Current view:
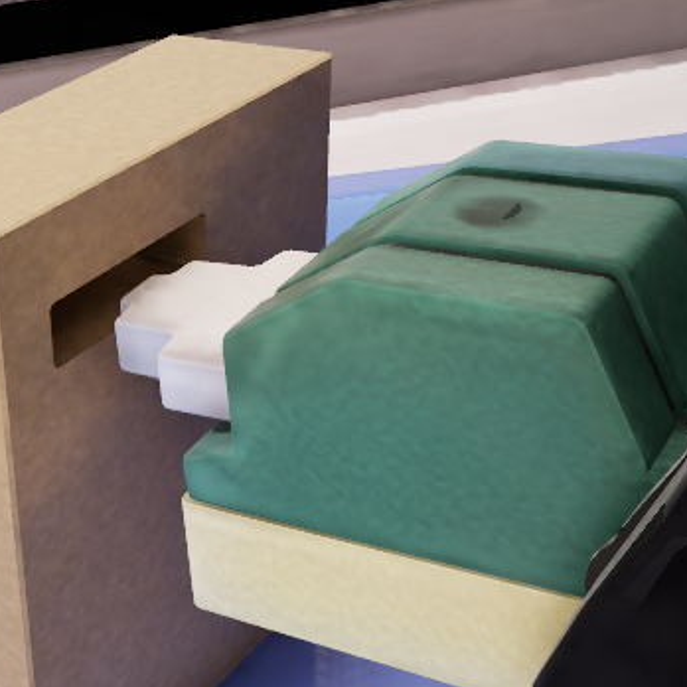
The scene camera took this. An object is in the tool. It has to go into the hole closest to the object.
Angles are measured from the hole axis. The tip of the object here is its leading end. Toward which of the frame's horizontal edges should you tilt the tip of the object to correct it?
Toward the top edge

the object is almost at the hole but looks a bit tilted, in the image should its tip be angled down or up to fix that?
its tip should be angled up.

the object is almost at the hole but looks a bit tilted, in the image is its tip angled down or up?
its tip is angled down.

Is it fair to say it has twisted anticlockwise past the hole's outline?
Yes

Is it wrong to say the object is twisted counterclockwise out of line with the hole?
No

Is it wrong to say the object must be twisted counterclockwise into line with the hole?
Yes

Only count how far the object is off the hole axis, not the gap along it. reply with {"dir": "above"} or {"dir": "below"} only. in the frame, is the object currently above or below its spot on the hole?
{"dir": "below"}

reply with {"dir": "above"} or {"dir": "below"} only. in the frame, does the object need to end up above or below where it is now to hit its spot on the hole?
{"dir": "above"}
